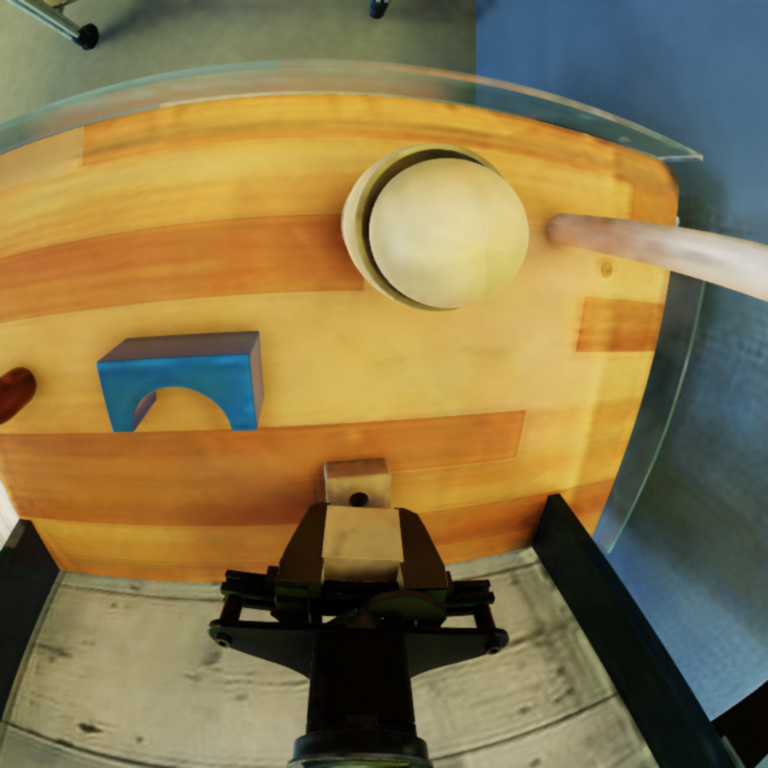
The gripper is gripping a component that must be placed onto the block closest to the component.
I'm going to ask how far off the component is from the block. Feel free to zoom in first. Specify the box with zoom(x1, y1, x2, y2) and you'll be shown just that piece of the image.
zoom(270, 450, 450, 630)
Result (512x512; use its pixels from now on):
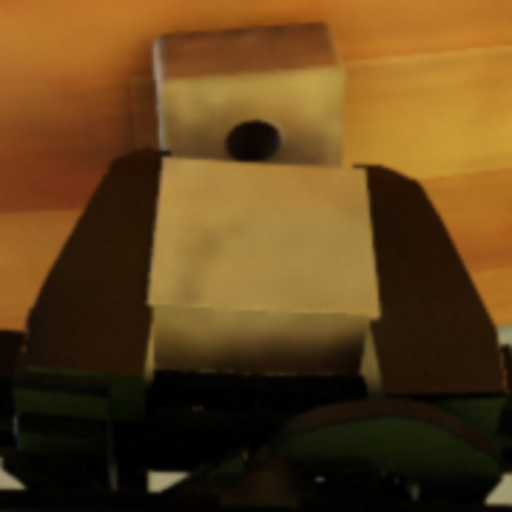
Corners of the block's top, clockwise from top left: [156, 83], [348, 67], [342, 201], [167, 217]

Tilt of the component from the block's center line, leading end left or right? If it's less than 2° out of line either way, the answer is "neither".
Right

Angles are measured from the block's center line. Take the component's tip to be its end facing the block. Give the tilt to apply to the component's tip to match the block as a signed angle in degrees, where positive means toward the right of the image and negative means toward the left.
-8°
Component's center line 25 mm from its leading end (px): [257, 356]

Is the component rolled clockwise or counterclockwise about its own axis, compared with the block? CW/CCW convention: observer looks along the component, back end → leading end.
Clockwise

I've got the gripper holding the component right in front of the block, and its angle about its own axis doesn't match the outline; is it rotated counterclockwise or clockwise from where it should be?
It's rotated 4° clockwise from where it should be.
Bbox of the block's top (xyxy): [156, 67, 348, 217]
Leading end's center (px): [258, 230]

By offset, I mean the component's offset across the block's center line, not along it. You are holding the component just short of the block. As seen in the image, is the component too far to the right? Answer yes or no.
No
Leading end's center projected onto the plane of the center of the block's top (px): [244, 158]

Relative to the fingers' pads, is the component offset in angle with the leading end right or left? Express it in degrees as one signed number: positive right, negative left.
0

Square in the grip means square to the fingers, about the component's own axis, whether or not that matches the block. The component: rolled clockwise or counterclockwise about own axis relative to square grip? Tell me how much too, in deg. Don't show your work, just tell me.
Clockwise, 1°
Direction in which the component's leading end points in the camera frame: [-0.04, -0.41, 0.91]
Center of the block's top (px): [254, 146]

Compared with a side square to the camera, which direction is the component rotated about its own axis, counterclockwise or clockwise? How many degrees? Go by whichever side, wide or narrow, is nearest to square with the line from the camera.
Clockwise, 3°
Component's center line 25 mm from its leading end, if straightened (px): [283, 354]

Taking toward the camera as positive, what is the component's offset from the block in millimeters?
-2.4 mm

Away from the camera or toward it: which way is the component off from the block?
away
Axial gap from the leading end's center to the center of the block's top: 17.1 mm
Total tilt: 8°
